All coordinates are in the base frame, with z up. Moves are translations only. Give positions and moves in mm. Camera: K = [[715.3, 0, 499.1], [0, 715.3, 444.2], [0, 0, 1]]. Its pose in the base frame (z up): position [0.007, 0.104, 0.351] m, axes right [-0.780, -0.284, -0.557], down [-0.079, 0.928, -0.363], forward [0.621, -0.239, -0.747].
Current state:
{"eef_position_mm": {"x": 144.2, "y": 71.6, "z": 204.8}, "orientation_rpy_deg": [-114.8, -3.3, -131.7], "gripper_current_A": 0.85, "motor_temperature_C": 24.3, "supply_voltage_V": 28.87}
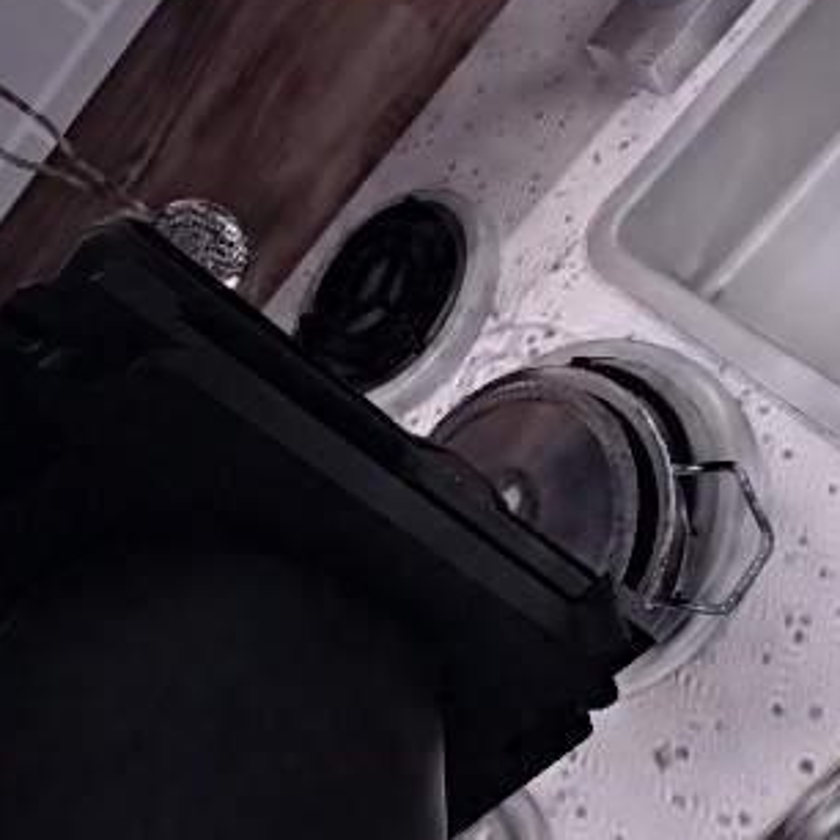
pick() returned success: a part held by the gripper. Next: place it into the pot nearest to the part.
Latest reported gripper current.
0.85 A
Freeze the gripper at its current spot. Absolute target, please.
{"x": 144.2, "y": 71.6, "z": 204.8}
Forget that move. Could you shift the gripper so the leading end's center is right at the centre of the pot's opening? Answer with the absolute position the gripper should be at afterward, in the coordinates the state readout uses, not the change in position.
{"x": 144.1, "y": 66.9, "z": 198.4}
